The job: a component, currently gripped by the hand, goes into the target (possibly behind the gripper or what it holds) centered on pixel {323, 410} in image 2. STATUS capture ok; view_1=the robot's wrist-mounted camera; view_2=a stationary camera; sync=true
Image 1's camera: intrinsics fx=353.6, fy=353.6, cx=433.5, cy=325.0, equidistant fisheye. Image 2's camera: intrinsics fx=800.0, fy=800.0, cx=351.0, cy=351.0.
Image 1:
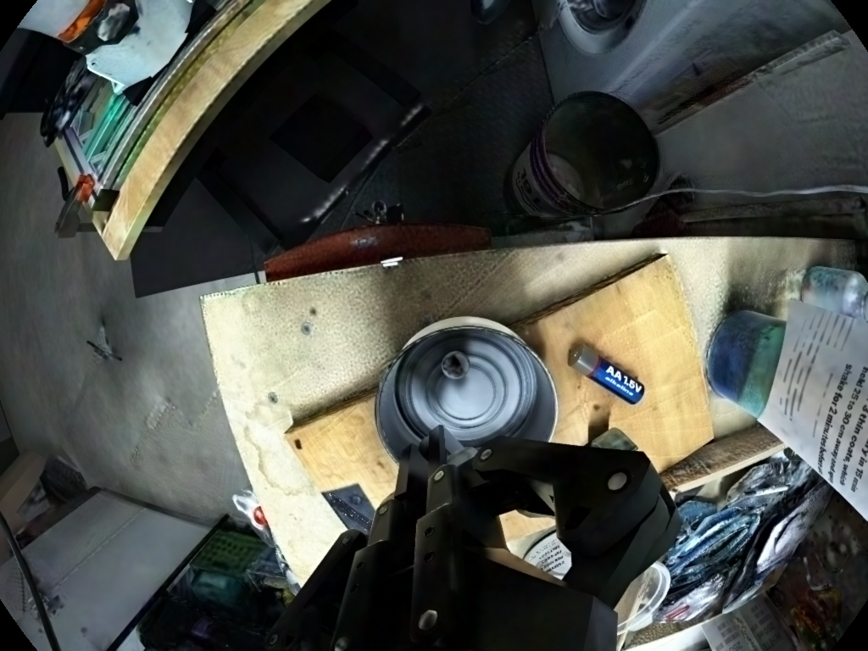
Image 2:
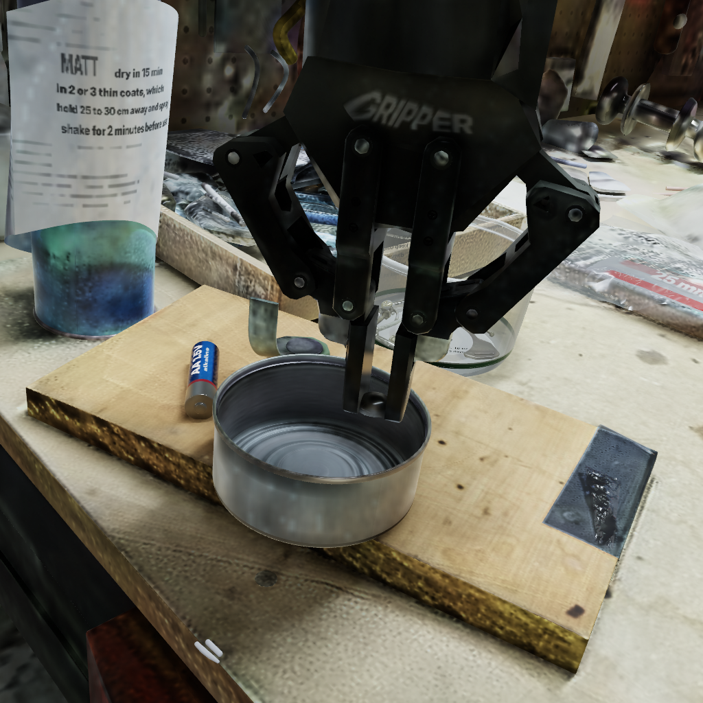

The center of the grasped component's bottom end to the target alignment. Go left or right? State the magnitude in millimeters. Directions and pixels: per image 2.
19.5 mm left

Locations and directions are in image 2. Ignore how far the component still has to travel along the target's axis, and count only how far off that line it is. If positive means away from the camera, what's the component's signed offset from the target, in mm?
-2.5 mm

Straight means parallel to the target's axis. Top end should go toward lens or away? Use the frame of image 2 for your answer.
toward

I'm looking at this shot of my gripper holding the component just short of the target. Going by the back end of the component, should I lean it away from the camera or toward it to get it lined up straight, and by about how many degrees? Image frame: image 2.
Toward the camera, 3°
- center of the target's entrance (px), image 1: (466, 417)
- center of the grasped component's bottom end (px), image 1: (434, 448)
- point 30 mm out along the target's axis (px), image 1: (468, 451)
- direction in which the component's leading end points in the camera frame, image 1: [0.00, -0.21, 0.98]
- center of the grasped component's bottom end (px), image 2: (374, 408)
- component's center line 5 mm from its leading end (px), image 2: (375, 396)
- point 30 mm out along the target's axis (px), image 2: (332, 343)
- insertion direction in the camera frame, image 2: [-0.13, 0.87, 0.48]
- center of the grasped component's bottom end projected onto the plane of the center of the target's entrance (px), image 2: (371, 421)
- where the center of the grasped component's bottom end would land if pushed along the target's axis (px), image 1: (435, 441)

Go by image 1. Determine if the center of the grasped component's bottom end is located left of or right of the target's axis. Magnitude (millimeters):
14.4 mm left

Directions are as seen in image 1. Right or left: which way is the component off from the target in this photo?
It's off to the left.
